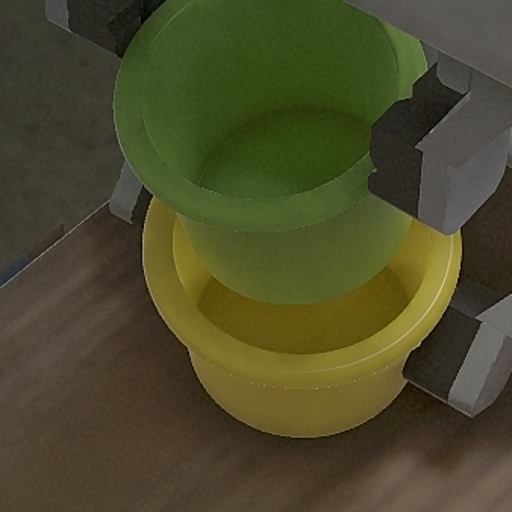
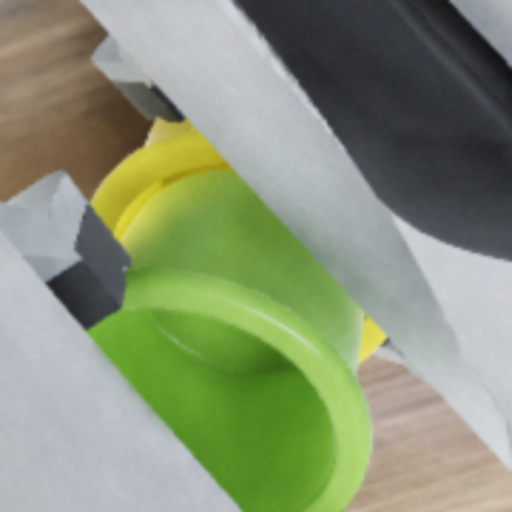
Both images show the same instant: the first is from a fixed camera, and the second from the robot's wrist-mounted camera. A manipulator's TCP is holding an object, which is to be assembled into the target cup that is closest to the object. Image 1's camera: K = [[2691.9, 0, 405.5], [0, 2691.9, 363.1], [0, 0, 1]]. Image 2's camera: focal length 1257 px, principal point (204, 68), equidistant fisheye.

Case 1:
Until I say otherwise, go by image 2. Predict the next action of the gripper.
Swing the object's back end 7 degrees to the right, pivoting on its leading end. Move the object 4 mm away from the viewer. Then push it straight in.
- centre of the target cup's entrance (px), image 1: (301, 238)
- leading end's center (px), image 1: (300, 205)
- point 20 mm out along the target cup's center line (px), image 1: (299, 178)
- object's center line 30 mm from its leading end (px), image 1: (275, 110)
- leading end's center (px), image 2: (245, 275)
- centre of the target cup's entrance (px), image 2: (242, 276)
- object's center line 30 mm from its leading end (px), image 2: (197, 396)
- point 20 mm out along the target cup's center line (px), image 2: (226, 358)
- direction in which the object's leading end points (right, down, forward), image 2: [0.25, -0.44, 0.87]
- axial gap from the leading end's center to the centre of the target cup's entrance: 4 mm
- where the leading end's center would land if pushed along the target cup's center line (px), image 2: (248, 258)
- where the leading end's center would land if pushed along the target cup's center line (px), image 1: (300, 217)
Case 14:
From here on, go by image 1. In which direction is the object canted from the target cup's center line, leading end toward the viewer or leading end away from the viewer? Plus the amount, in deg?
toward, 1 degree
